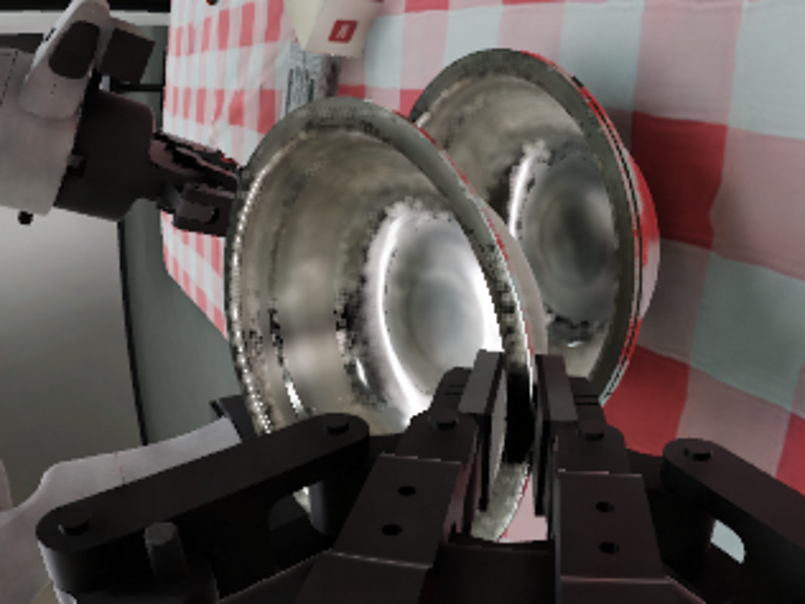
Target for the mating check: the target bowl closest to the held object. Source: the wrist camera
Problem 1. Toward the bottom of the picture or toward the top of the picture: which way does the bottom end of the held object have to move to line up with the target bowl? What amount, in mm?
up, 20.9 mm

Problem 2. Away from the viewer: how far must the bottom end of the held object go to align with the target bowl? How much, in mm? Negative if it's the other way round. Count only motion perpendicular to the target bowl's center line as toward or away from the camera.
1.9

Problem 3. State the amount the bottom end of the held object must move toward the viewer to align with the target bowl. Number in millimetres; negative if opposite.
-1.9

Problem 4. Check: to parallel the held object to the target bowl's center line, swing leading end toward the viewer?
yes

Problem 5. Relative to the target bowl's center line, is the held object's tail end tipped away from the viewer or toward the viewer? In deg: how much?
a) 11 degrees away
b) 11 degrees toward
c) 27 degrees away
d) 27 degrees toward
b

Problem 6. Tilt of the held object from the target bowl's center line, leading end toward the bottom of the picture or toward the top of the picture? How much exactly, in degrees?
up, 3 degrees

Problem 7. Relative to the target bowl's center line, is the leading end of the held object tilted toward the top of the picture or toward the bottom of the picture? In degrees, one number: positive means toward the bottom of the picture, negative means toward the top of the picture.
-3
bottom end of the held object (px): (447, 318)
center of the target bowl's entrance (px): (482, 248)
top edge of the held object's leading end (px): (427, 205)
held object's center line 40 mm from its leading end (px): (347, 345)
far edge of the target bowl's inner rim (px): (396, 265)
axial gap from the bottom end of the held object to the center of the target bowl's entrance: 19.0 mm
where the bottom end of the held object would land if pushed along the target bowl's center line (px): (495, 309)
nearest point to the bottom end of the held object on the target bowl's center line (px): (435, 253)
